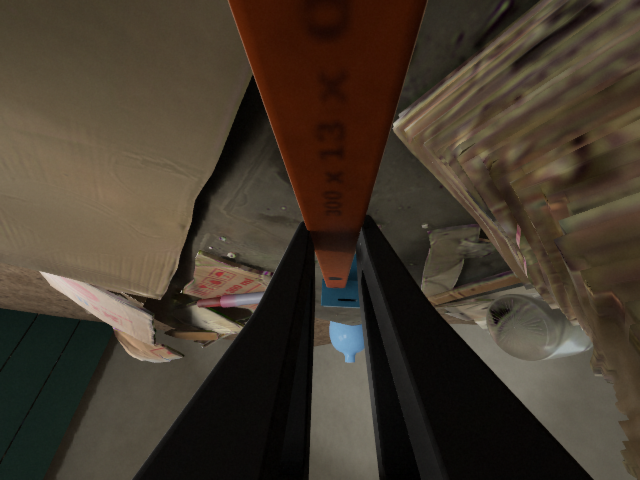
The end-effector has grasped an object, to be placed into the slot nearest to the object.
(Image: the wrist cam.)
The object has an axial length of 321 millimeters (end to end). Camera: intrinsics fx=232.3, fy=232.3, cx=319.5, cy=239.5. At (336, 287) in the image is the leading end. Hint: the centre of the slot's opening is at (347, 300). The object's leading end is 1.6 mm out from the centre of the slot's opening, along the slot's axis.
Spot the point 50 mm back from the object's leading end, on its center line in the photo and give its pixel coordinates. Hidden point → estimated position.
(335, 278)

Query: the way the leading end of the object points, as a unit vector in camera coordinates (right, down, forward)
[0.07, 0.31, 0.95]

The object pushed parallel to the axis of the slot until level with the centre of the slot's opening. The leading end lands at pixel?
(336, 288)

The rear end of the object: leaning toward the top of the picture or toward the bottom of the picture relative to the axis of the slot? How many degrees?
up, 0.8°

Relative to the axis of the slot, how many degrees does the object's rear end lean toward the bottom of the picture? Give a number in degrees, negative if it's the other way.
-0.8

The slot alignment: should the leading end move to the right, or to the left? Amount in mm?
right, 9.0 mm

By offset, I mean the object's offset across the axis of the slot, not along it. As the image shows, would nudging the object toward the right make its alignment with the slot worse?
No

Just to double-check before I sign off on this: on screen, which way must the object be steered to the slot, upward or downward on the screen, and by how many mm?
Downward, 9.5 mm
